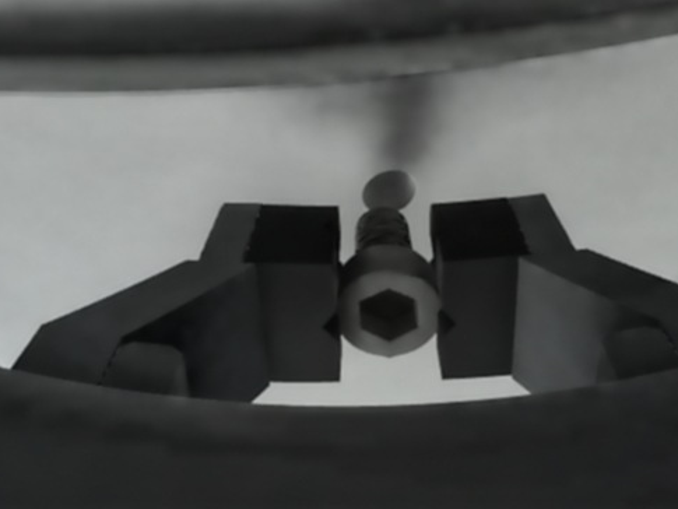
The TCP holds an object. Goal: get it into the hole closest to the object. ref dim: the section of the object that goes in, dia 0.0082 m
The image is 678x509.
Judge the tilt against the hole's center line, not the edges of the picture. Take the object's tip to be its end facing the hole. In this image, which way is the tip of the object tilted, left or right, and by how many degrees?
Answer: Right, 5.8 degrees
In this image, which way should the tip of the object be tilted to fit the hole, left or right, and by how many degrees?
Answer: Left, 5.8 degrees
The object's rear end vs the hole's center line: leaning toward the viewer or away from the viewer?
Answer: toward
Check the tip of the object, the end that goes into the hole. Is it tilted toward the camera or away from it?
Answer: Away from it
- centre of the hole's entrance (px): (389, 192)
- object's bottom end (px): (382, 229)
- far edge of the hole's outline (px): (397, 211)
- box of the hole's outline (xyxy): [363, 170, 416, 213]
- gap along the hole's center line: 8.9 mm
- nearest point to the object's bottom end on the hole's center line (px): (404, 225)
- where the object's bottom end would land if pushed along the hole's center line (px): (368, 196)
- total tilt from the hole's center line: 21.5 deg
